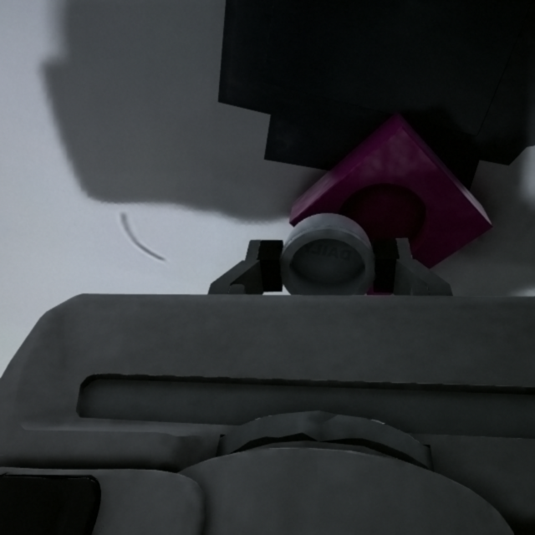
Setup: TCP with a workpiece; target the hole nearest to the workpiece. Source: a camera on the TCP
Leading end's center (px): (327, 249)
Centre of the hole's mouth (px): (381, 225)
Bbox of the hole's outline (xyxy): [335, 183, 429, 264]
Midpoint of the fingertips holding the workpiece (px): (327, 249)
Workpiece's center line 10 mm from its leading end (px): (327, 260)
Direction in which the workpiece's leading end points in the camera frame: [0.12, -0.53, 0.84]
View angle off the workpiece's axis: 30 degrees
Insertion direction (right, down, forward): [0.13, -0.55, 0.83]
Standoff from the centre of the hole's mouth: 14.9 mm
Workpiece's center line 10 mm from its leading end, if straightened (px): (326, 261)
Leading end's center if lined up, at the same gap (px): (383, 241)
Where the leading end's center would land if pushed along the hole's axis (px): (328, 233)
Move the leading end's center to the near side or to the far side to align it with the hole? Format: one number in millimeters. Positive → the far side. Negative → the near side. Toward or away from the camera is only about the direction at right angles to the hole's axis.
-2.6
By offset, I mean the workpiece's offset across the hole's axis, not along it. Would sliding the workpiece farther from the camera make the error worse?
Yes
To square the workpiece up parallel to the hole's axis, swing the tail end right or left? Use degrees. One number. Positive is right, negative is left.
-1
